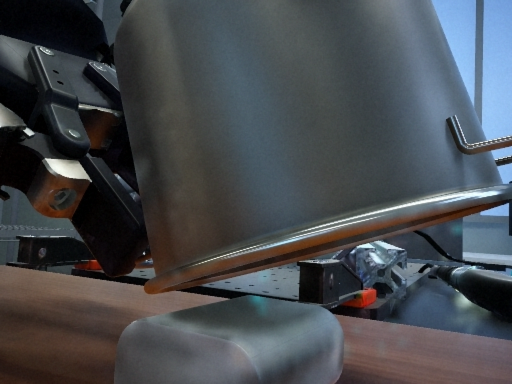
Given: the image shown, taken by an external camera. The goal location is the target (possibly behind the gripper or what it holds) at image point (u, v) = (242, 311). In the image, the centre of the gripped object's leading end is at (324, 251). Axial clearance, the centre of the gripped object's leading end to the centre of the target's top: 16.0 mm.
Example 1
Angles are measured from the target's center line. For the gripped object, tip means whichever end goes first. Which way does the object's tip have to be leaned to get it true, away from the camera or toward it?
Away
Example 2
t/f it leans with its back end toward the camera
false
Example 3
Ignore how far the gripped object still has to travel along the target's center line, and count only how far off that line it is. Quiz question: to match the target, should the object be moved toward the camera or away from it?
Toward it
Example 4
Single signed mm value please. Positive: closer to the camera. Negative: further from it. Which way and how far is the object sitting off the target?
-8.5
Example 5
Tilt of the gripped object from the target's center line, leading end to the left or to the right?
right
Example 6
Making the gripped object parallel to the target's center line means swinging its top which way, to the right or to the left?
right
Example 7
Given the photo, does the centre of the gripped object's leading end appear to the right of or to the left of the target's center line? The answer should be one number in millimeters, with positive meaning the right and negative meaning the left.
20.8
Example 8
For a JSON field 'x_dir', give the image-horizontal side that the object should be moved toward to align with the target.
left
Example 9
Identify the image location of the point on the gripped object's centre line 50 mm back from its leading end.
(278, 87)
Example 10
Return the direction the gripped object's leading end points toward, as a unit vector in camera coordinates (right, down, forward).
[0.24, 0.95, -0.20]
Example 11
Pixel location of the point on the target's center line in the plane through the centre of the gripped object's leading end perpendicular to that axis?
(246, 248)
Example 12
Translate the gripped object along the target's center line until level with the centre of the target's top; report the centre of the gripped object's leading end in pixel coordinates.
(321, 310)
